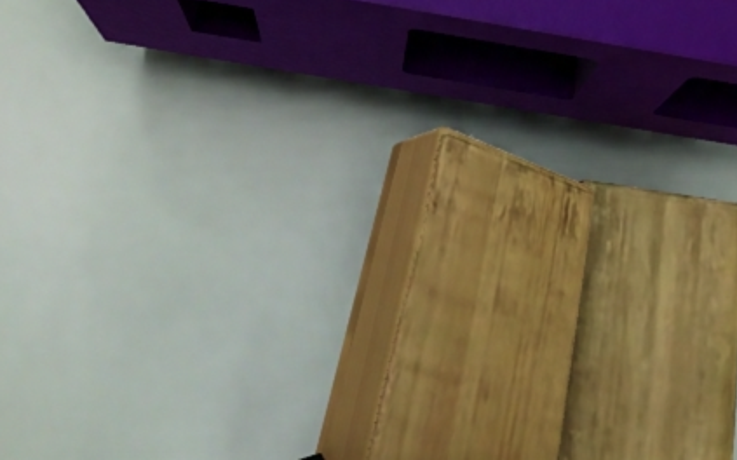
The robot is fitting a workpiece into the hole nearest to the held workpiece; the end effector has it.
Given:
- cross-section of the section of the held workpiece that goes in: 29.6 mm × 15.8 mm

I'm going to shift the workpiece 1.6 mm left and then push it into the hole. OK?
Not yet. Tilt the workpiece's rear end 5° right, pivoting on its leading end. Twist it 25° counterclockwise, as seen from its rear end. Then make that move, and slide it straight in.
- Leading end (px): (495, 164)
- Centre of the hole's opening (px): (495, 66)
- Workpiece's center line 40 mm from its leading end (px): (441, 438)
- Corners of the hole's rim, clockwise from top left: (408, 27), (601, 60), (571, 100), (401, 72)
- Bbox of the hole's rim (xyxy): [401, 27, 601, 100]
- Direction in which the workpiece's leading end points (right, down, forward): [0.20, -0.91, 0.35]
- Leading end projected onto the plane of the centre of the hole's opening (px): (505, 69)
